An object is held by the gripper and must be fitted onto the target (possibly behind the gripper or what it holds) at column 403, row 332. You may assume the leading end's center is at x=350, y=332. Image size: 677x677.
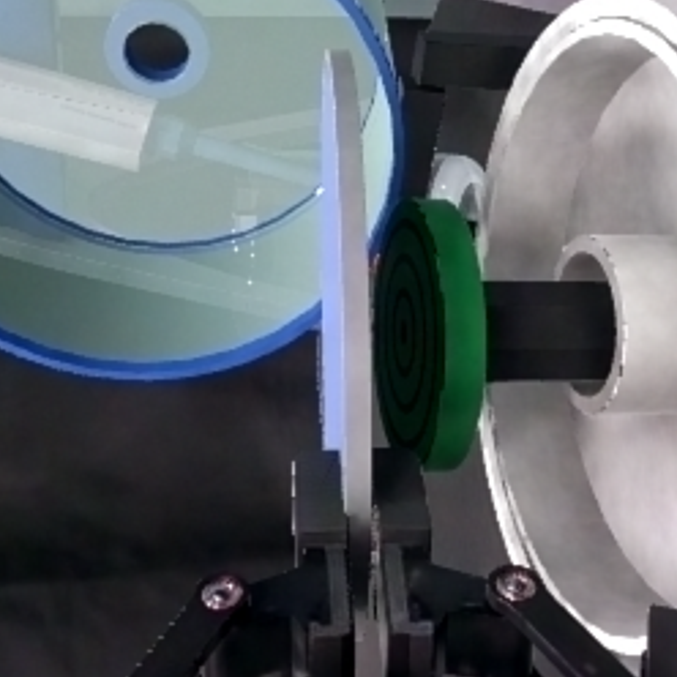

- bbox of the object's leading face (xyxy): [337, 48, 372, 641]
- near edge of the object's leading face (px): x=370, y=333
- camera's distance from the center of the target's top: 21.6 cm
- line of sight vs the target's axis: 74.8°
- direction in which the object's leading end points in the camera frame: [1.00, -0.01, 0.02]
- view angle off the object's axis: 87.0°
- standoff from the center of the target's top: 11.8 mm
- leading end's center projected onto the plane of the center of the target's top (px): x=409, y=332
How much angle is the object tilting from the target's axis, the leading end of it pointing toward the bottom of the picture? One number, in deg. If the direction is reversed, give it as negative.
-1.0
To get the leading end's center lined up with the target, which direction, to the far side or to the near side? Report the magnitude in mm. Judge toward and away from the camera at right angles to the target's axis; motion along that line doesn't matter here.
far side, 4.1 mm
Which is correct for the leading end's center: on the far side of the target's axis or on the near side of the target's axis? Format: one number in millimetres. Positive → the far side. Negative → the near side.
-4.1
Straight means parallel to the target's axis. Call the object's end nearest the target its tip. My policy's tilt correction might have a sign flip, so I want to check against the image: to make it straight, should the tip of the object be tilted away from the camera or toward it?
The tip should be tilted away from the camera.
